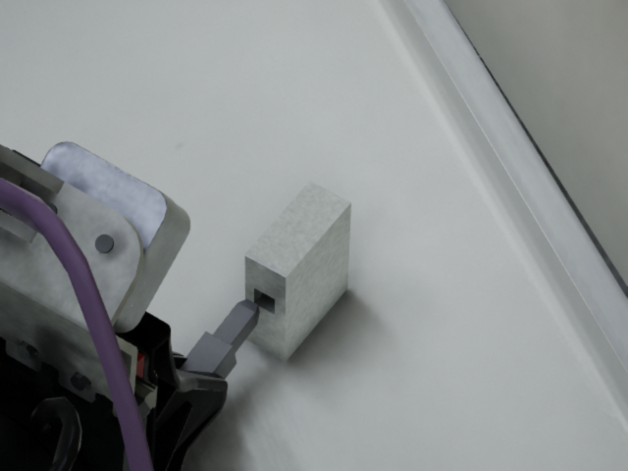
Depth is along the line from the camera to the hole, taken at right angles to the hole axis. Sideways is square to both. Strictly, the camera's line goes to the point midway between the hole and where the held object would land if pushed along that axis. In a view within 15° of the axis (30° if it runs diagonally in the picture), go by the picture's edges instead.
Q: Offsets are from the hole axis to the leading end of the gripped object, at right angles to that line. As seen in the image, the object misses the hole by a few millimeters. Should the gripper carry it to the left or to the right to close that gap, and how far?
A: To the right, 2.0 mm
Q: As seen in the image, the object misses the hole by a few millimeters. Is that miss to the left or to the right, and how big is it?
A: To the left, 2.0 mm
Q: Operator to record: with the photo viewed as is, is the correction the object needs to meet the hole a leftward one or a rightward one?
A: Rightward
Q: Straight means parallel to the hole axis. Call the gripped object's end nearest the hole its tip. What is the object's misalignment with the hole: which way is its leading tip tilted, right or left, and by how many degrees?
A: Left, 4 degrees
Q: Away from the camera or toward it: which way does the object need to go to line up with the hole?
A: toward
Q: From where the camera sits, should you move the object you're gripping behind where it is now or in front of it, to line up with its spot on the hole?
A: In front
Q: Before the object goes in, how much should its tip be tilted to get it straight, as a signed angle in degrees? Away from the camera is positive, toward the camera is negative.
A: +7°
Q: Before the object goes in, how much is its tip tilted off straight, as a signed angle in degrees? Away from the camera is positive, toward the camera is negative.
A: -7°
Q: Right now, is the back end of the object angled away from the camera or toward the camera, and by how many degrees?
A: Away from the camera, 7 degrees
